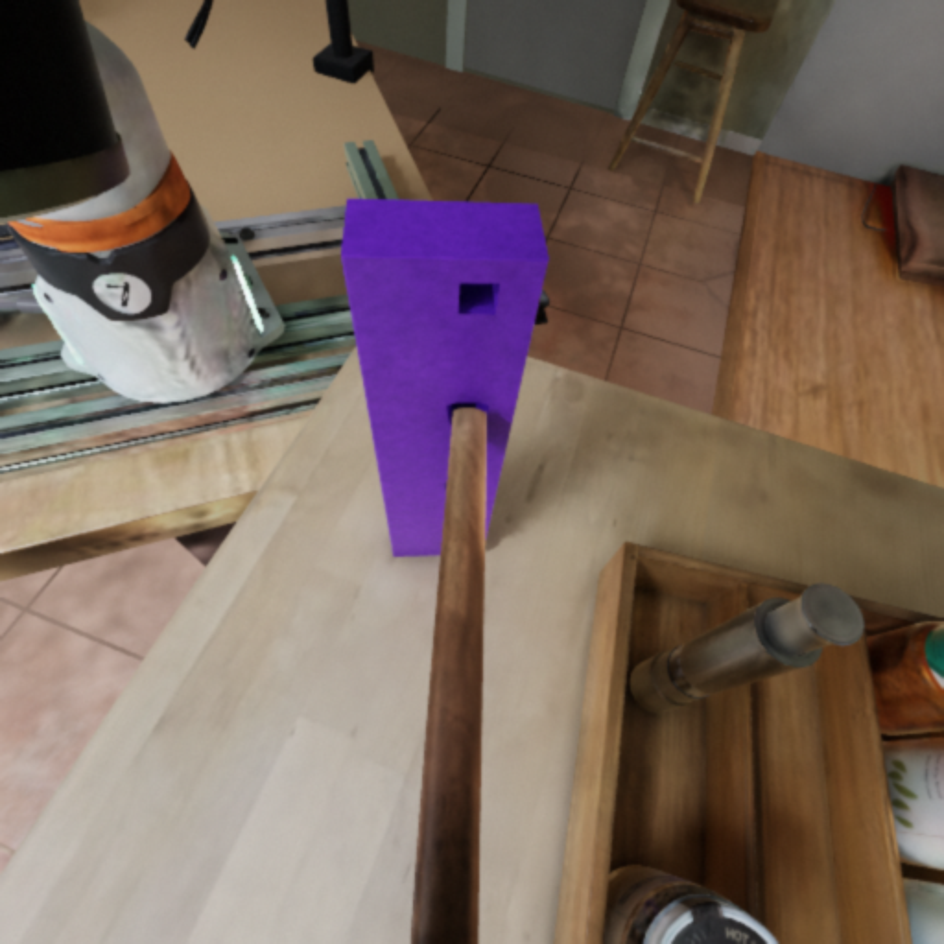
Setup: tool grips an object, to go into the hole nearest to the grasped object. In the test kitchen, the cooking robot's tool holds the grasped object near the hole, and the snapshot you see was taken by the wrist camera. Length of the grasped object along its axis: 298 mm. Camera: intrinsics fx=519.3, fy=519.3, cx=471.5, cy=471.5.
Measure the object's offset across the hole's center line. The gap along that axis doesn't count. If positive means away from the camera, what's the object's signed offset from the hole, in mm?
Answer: -2 mm

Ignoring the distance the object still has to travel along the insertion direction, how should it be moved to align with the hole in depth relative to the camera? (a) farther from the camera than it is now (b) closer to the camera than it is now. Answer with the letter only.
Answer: a

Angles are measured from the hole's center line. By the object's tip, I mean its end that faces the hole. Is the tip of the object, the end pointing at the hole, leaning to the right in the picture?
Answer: Yes

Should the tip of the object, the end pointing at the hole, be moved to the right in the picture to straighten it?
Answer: No

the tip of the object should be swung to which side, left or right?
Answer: left
